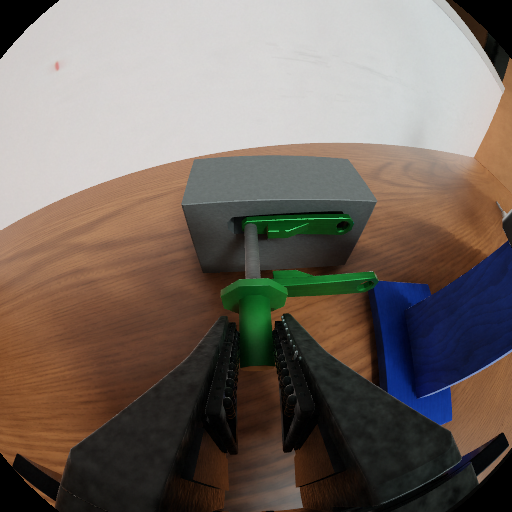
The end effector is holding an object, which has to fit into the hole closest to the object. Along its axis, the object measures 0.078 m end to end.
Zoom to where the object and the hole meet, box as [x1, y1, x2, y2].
[200, 190, 470, 460]
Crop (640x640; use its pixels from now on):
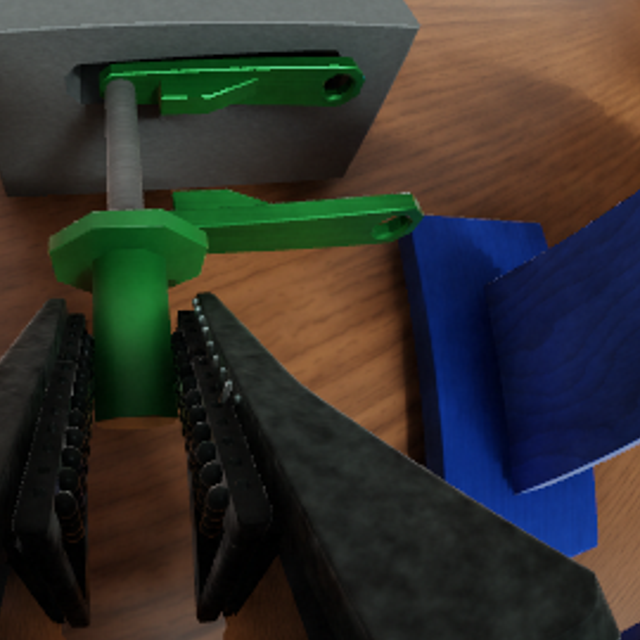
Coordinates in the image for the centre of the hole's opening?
(211, 79)
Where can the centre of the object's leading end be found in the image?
(235, 76)
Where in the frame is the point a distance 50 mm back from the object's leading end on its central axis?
(278, 259)
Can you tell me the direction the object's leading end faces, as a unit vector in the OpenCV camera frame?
[-0.05, -0.78, 0.62]
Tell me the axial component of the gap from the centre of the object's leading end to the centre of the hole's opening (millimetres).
1.3 mm
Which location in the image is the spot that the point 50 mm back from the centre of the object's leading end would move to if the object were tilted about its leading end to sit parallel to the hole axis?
(283, 262)
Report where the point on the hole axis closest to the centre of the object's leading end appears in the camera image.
(212, 83)
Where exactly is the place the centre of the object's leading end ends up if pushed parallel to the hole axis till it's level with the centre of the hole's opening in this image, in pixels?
(234, 72)
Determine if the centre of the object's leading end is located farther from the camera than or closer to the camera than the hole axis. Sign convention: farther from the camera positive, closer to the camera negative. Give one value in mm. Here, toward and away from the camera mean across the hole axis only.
-0.3
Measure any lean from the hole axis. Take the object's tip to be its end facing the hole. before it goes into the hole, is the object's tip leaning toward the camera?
no
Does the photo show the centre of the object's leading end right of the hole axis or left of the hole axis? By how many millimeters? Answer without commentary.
right, 6.1 mm
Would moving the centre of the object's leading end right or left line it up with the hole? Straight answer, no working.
left
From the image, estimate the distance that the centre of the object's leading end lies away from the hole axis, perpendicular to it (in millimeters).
6.1 mm
